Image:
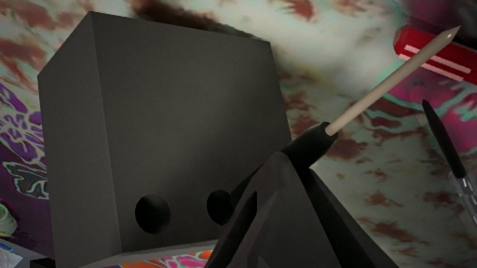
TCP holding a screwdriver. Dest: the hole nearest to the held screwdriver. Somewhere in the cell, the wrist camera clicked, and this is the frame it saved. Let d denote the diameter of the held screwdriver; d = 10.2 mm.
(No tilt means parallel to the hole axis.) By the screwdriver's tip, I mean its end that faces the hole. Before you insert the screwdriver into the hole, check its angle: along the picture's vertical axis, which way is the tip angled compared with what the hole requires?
Down
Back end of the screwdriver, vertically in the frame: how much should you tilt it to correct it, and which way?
12°, down
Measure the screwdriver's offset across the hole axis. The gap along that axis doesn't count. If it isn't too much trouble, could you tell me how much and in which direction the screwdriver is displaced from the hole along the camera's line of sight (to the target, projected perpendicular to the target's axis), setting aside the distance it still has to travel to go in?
1.7 mm toward the camera
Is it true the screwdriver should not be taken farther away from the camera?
No
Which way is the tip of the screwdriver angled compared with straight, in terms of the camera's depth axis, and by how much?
Away from the camera, 3°
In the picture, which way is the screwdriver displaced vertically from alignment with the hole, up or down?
Down
